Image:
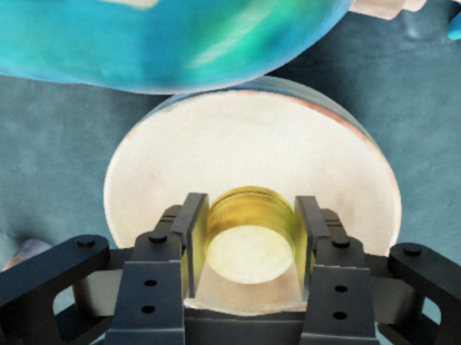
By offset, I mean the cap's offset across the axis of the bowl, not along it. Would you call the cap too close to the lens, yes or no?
Yes
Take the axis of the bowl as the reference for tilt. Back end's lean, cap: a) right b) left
a
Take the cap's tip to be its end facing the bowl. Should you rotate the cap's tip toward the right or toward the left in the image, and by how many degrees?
Toward the right, 4°
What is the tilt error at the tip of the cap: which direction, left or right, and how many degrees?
Left, 4°
